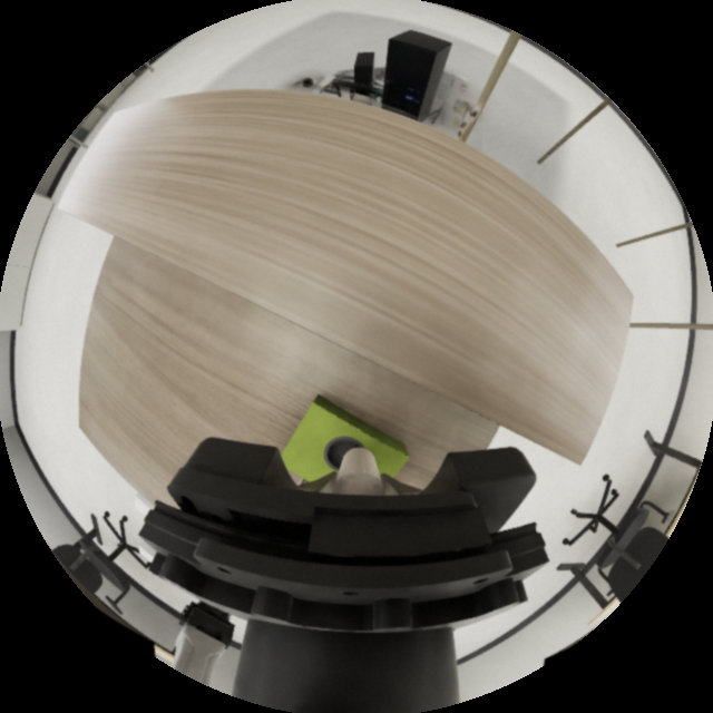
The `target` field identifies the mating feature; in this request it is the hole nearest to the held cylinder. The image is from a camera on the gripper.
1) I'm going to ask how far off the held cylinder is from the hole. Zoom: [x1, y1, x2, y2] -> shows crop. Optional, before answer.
[240, 390, 430, 580]
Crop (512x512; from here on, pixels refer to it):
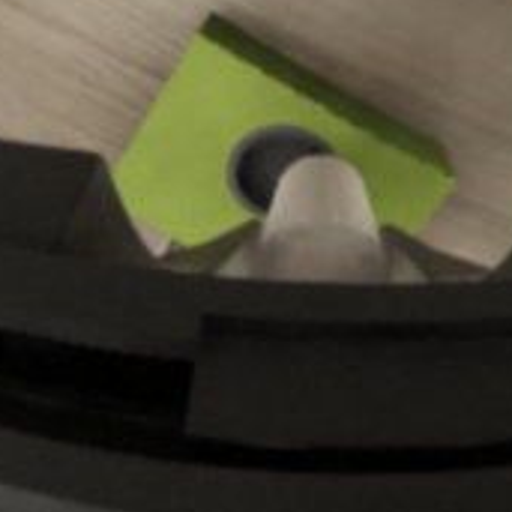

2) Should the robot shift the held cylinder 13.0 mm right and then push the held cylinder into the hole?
Not yet. That move goes the wrong way. Swing the held cylinder's rear end 17.0 degrees away from the camera, pivoting on its leading end. Move the held cylinder 13.0 mm left. Then push it straight in.
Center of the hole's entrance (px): (283, 176)
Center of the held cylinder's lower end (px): (320, 196)
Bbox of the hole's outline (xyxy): [236, 133, 331, 215]
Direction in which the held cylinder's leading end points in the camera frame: [0.01, 0.21, 0.98]
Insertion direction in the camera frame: [0.00, -0.08, 1.00]
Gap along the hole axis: 15.8 mm
